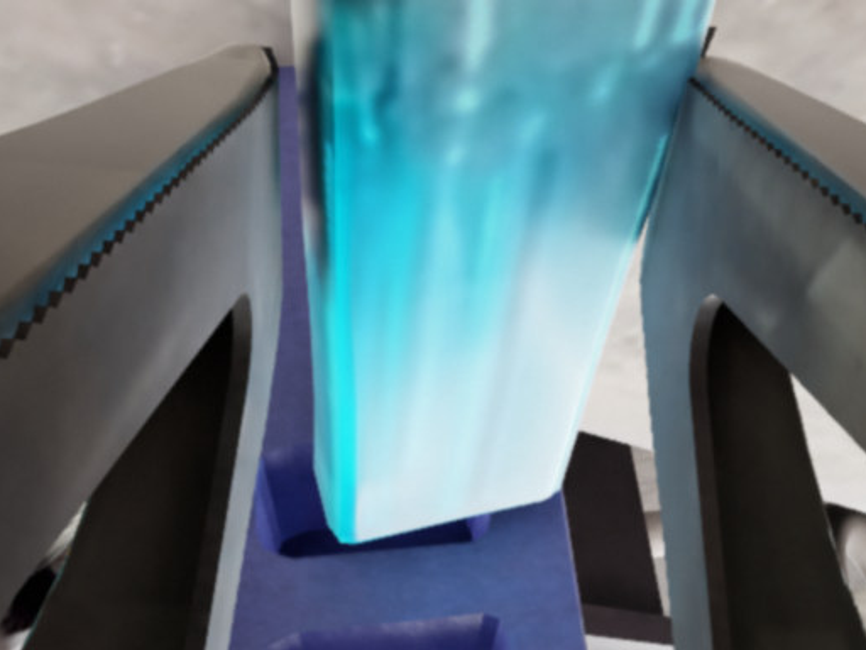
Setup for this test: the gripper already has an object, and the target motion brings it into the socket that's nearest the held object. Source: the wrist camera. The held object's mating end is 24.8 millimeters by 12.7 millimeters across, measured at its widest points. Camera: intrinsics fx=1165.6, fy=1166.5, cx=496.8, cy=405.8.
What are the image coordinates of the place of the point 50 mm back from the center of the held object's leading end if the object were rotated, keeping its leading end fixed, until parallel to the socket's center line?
[461, 172]

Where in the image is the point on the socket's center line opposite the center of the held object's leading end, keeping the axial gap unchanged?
[371, 453]

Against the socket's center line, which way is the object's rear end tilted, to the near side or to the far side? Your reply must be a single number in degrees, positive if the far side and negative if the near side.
+6

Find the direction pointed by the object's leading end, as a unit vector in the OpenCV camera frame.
[-0.08, 0.55, 0.83]

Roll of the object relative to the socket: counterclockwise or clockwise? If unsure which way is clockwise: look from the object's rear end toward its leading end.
Counterclockwise

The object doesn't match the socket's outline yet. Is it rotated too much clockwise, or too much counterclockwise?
It's rotated too much counterclockwise.

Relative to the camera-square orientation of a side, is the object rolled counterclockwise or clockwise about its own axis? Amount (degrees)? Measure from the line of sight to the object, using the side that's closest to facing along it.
Counterclockwise, 20°

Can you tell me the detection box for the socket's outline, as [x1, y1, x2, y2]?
[255, 431, 489, 557]

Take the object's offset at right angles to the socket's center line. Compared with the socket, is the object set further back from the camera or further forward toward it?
Further forward

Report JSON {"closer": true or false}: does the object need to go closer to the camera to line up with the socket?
{"closer": false}

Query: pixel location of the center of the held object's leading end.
[438, 482]

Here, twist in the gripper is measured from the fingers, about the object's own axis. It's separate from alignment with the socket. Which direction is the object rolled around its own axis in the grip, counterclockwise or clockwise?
Counterclockwise

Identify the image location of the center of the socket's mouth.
[373, 492]

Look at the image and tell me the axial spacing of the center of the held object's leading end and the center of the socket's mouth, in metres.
0.010 m
